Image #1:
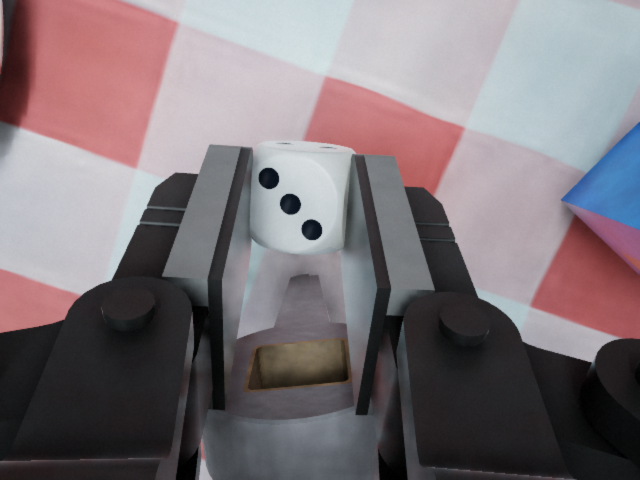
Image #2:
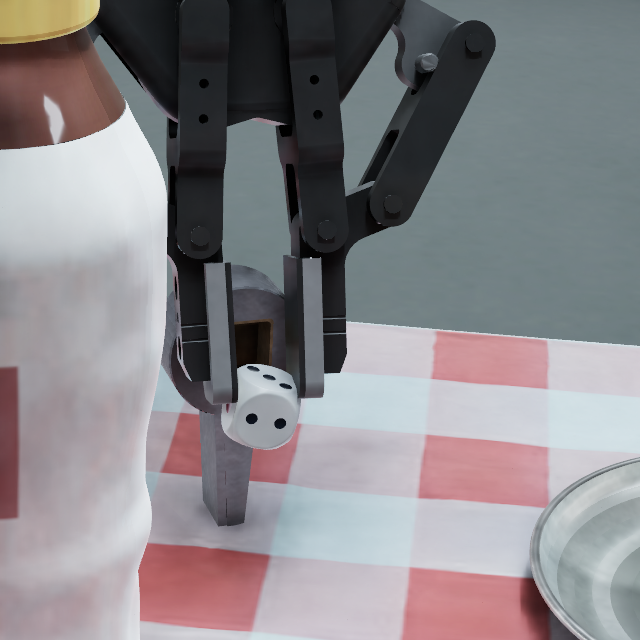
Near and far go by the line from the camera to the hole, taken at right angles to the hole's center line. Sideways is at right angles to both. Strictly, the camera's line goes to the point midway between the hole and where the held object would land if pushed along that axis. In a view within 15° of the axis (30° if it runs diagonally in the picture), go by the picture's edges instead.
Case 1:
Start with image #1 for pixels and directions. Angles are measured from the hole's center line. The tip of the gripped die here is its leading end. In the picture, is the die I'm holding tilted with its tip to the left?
Yes

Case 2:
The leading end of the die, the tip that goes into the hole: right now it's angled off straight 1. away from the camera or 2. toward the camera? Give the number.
1

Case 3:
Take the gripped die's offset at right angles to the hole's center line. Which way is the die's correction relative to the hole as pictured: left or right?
Left
